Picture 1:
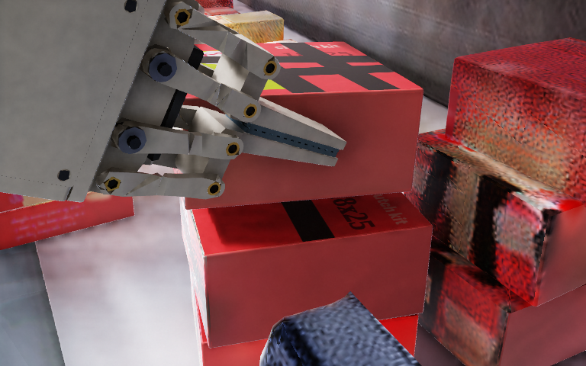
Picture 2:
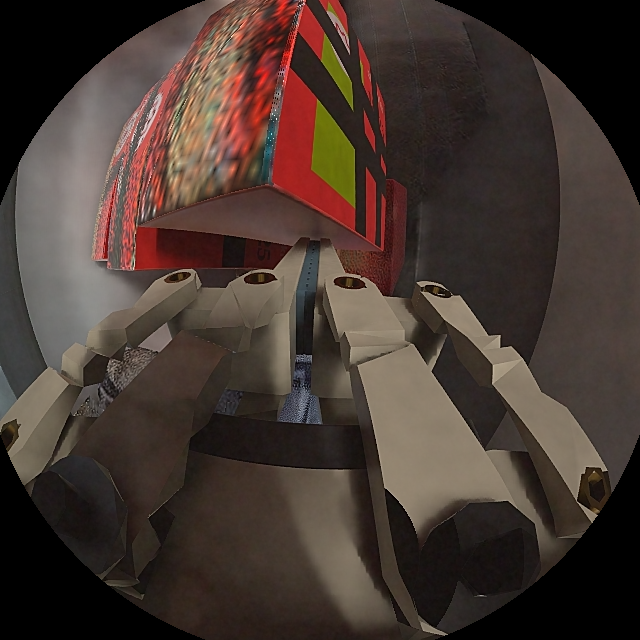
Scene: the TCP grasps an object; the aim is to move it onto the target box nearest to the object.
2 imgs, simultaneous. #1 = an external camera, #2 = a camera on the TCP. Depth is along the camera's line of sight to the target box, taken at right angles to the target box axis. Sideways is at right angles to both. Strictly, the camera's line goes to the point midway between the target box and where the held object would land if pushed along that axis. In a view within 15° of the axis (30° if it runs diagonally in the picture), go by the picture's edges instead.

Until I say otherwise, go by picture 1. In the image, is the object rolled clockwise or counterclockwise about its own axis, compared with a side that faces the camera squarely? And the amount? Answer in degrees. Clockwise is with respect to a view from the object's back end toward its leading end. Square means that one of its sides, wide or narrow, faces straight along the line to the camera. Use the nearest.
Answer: 15° counterclockwise
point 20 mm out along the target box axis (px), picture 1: [293, 156]
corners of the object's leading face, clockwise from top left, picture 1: [161, 132], [338, 123], [412, 192], [185, 210]
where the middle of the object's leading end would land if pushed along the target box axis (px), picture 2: [244, 142]
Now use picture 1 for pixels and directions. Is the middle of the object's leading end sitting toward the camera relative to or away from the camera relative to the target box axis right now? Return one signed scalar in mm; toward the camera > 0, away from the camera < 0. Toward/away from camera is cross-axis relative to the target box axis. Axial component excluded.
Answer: -13.6
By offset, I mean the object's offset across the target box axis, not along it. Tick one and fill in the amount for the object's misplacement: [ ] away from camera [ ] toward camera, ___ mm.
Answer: Away from camera, 13.6 mm
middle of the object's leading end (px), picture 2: [260, 137]
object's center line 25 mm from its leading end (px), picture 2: [301, 125]
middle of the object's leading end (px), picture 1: [275, 159]
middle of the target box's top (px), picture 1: [292, 189]
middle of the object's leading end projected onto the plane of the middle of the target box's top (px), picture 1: [275, 178]
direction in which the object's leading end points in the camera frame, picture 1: [-0.04, 0.92, 0.39]
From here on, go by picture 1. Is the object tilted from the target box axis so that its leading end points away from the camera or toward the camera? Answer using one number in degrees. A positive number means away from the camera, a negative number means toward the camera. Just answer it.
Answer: -3
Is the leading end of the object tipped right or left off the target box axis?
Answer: left
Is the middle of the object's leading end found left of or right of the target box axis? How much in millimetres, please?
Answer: 10.0 mm left
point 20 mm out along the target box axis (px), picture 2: [274, 162]
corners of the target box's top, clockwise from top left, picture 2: [192, 48], [308, 134], [293, 270], [132, 272]
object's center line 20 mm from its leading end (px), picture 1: [276, 126]
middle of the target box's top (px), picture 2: [247, 169]
